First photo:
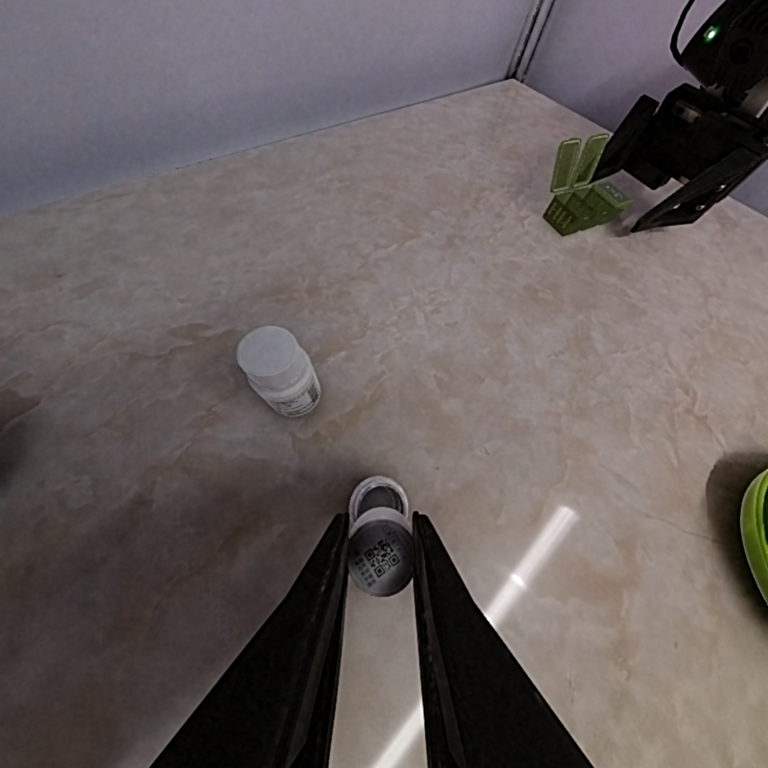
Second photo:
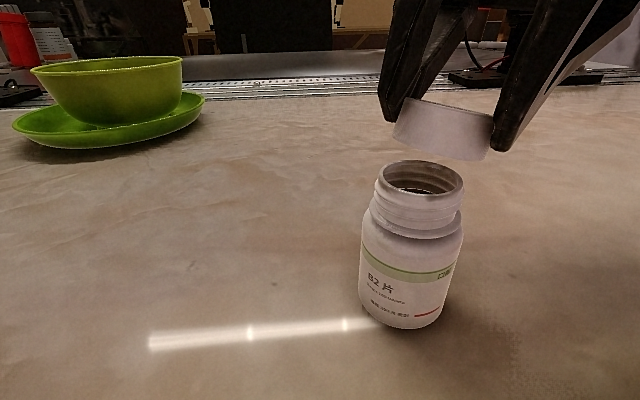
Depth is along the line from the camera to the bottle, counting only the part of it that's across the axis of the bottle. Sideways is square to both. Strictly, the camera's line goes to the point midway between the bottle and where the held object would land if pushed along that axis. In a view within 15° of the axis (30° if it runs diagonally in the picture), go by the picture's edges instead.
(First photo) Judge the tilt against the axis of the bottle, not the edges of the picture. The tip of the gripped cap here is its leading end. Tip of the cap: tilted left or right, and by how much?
Right by 6°
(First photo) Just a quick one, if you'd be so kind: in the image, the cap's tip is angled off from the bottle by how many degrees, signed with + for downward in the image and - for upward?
-13°
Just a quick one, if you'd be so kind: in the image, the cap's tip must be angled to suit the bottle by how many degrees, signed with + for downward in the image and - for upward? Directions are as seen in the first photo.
+13°
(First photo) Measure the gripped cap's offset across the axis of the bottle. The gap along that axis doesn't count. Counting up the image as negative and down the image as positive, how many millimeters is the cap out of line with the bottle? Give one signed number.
+11.1 mm
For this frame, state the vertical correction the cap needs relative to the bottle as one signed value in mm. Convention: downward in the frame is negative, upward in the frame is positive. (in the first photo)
+11.1 mm
